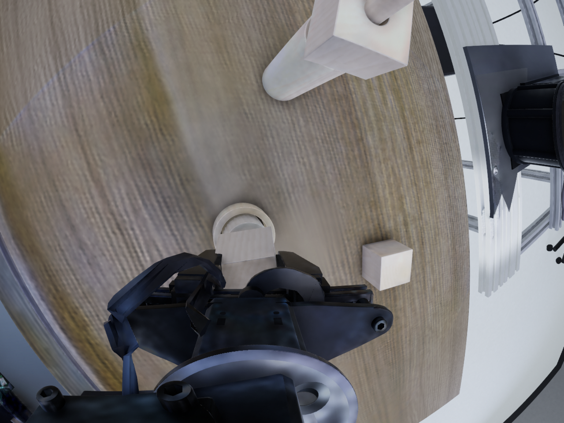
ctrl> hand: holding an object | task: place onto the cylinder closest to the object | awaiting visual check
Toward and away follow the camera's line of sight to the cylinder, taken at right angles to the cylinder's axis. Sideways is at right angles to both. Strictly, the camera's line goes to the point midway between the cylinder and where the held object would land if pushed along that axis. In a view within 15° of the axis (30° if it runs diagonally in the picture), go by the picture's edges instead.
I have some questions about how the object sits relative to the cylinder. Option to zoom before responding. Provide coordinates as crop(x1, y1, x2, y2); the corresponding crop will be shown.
crop(200, 190, 300, 290)
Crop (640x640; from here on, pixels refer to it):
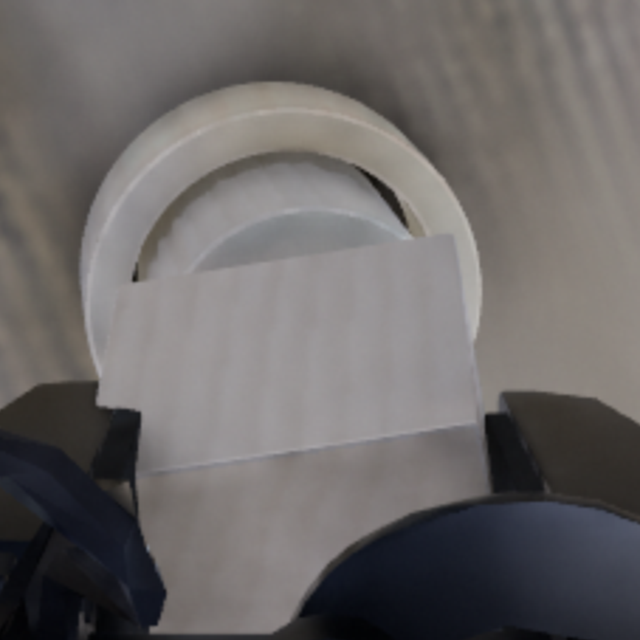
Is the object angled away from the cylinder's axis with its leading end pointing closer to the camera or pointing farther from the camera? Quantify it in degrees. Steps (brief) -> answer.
Leading end at [315, 400]
20 mm back along its center line: [315, 535]
If it were straight, that would be at [354, 486]
The difference has a component of 32.1 px farther from the camera
At about 11.37 px/mm, that's 32.1 / 11.37 = 2.8 mm
Its back end leans asin(2.8 / 20) = 8° that way, so its leading end points closer to the camera
=> 8 degrees closer
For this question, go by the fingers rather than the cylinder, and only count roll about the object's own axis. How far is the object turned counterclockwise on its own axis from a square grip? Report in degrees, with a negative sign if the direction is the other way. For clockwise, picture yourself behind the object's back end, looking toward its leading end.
+10
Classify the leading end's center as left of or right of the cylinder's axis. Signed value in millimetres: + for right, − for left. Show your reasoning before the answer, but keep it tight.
Leading end at [315, 400], cylinder at [310, 355]
Gap along the axis ≈ 12.9 mm
Pushed straight on, it lands at [294, 353]
Its miss has a component of 13.5 px left
Scale that way ≈ 10.47 px/mm
Offset = 13.5 / 10.47 = 1.3 mm
=> -1.3
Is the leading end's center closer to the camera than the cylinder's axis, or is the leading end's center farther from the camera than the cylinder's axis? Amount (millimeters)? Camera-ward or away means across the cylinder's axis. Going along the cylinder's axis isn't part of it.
0.8 mm closer
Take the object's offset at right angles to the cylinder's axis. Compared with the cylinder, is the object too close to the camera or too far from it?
Too close
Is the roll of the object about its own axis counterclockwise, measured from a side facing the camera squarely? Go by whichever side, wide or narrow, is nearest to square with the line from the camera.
yes
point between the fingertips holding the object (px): [319, 517]
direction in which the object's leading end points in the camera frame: [-0.10, -0.42, 0.90]
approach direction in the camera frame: [-0.26, -0.21, 0.94]
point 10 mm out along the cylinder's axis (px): [326, 390]
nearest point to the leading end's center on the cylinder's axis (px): [332, 401]
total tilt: 15 degrees
